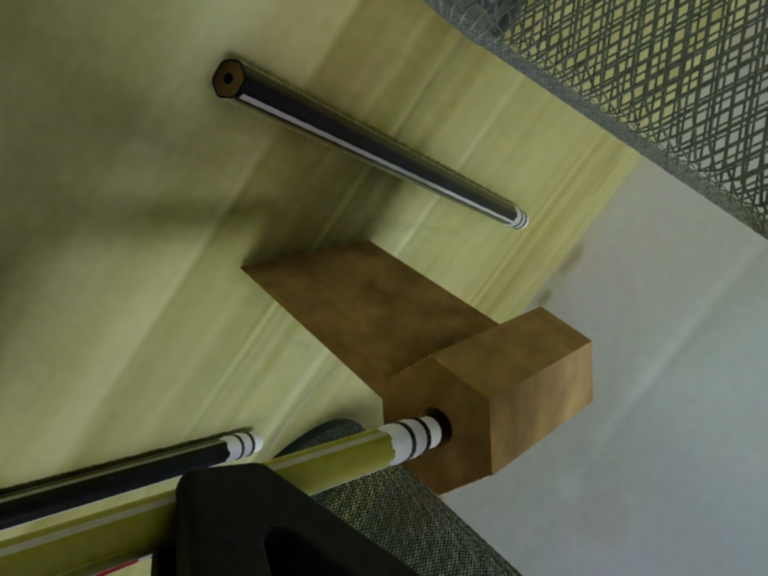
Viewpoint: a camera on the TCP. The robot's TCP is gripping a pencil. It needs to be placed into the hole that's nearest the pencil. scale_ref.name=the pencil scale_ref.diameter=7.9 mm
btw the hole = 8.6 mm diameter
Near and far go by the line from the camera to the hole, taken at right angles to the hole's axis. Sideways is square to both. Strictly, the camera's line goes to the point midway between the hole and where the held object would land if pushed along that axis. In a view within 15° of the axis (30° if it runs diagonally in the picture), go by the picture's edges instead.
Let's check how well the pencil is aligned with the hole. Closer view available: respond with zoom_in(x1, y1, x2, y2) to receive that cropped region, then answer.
zoom_in(360, 370, 510, 520)
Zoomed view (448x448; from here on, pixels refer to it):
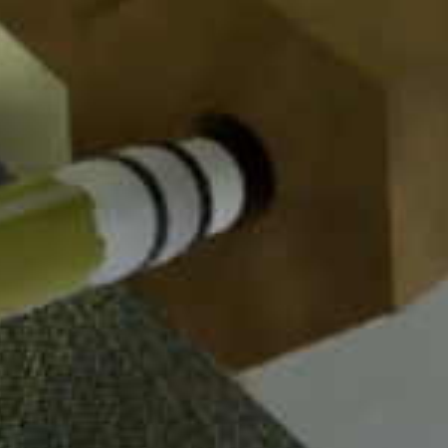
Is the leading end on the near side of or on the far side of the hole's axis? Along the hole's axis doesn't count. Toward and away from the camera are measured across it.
Far side
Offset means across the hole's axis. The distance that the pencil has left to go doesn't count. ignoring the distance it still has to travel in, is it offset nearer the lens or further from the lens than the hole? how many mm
further from the lens, 1.1 mm
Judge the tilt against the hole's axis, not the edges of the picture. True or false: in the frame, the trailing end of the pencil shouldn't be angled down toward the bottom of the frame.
False
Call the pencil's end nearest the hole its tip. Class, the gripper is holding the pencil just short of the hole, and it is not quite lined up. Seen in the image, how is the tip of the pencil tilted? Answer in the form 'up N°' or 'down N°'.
down 6.8°
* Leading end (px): (209,183)
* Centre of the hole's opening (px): (222,170)
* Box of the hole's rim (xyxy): [171, 110, 275, 230]
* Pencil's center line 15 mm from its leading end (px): (78,227)
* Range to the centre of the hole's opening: 16.8 cm
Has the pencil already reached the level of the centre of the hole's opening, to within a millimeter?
Yes
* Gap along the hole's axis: 0.7 mm
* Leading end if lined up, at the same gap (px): (217,173)
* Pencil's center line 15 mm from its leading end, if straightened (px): (82,256)
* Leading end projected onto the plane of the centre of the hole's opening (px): (214,180)
